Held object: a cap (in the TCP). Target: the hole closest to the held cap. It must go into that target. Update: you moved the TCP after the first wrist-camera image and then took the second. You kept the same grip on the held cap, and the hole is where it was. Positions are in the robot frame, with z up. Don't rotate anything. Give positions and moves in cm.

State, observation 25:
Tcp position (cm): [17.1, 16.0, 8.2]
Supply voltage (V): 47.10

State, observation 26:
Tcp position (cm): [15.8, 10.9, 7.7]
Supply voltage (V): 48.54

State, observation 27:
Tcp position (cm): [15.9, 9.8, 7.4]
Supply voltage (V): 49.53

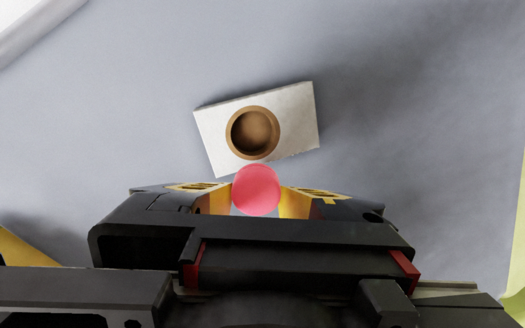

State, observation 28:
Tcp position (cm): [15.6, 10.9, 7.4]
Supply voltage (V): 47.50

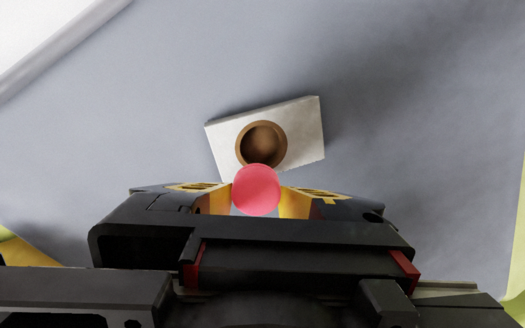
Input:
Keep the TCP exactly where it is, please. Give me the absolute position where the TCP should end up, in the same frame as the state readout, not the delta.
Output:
[15.6, 10.9, 7.4]
